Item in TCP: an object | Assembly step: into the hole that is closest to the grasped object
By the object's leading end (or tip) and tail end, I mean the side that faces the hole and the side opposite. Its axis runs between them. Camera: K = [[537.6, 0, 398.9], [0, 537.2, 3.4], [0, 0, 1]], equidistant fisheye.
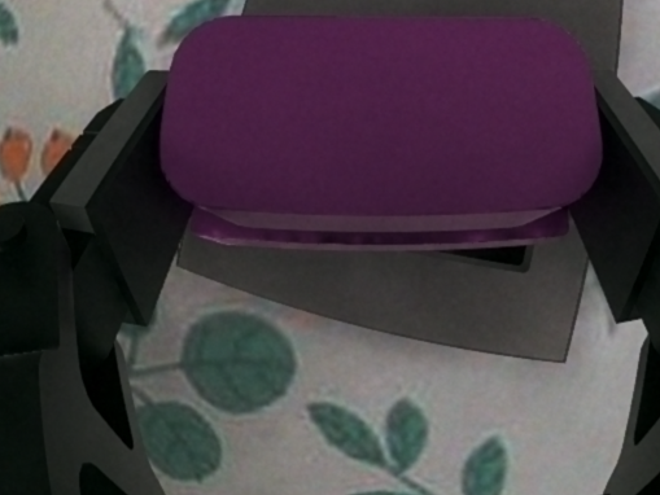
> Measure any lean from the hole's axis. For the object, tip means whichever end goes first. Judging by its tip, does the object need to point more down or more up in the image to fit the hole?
up
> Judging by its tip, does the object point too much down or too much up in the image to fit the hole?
down
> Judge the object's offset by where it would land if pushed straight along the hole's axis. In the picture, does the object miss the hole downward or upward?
It misses downward in the picture.
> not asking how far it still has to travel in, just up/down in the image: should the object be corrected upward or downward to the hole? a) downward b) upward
b
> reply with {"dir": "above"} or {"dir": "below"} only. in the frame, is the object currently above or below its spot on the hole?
{"dir": "below"}
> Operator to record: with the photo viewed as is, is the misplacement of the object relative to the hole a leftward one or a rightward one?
Leftward
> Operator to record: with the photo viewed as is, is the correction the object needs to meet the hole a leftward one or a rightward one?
Rightward
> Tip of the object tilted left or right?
Left
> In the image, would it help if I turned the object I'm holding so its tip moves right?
Yes
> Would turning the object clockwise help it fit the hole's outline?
Yes.
